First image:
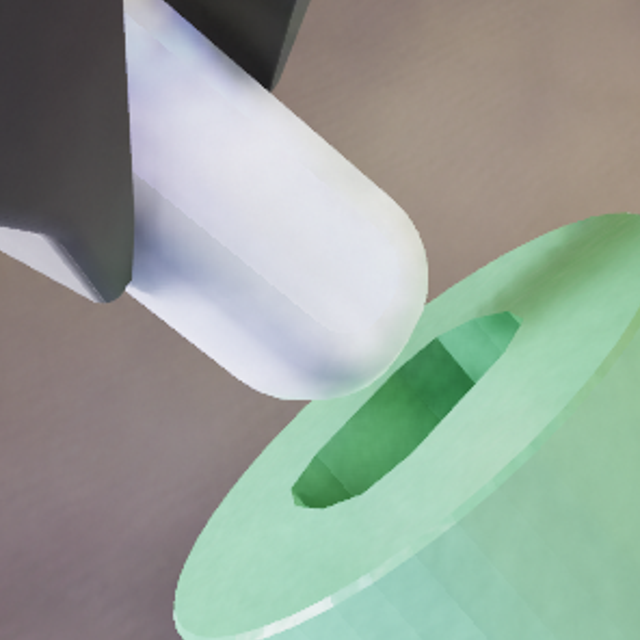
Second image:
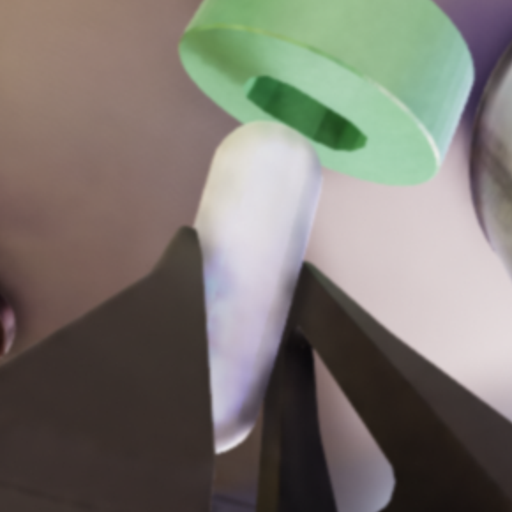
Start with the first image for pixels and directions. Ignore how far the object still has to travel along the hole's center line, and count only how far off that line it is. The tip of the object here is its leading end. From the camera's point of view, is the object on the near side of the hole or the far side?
The far side.
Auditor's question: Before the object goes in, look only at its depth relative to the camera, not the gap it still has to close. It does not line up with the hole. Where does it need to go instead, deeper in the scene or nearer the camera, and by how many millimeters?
Nearer the camera, 2 mm
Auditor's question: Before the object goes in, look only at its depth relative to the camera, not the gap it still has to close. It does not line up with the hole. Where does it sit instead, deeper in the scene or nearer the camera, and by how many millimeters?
Deeper in the scene, 2 mm
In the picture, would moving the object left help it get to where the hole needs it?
Yes
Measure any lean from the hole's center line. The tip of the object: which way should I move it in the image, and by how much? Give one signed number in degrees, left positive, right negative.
10°
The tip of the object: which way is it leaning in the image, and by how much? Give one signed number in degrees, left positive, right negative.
-10°
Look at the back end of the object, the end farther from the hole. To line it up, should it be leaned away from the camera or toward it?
Away
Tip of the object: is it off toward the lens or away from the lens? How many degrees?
Away from the lens, 7°
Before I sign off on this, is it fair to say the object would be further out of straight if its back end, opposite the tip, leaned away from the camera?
No
